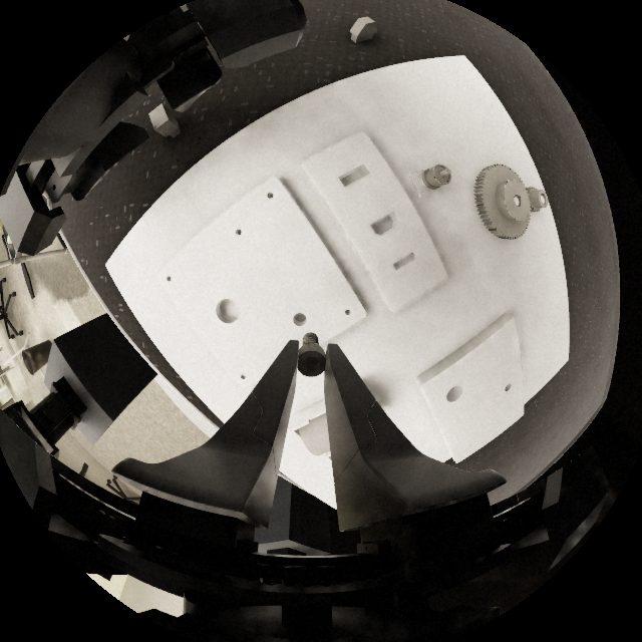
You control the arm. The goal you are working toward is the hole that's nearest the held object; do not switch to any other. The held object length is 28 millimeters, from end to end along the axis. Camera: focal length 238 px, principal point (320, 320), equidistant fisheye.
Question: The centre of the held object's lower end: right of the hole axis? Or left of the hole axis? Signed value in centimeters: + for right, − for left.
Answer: +0.69

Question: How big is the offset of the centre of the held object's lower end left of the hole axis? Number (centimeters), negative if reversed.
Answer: -0.69

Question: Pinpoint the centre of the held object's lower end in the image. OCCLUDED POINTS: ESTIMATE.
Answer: (310, 339)

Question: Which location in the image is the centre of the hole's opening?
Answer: (300, 319)

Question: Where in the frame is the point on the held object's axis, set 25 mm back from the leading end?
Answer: (311, 360)

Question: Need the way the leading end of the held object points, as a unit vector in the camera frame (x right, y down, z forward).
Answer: [-0.06, -0.30, 0.95]

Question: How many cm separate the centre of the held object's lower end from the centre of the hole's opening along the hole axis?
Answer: 3.33 cm

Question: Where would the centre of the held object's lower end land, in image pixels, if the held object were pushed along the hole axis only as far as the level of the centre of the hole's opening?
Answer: (310, 319)

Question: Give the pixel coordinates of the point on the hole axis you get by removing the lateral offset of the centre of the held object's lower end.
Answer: (297, 339)

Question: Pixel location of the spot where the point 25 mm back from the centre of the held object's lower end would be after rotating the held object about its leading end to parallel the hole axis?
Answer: (310, 361)
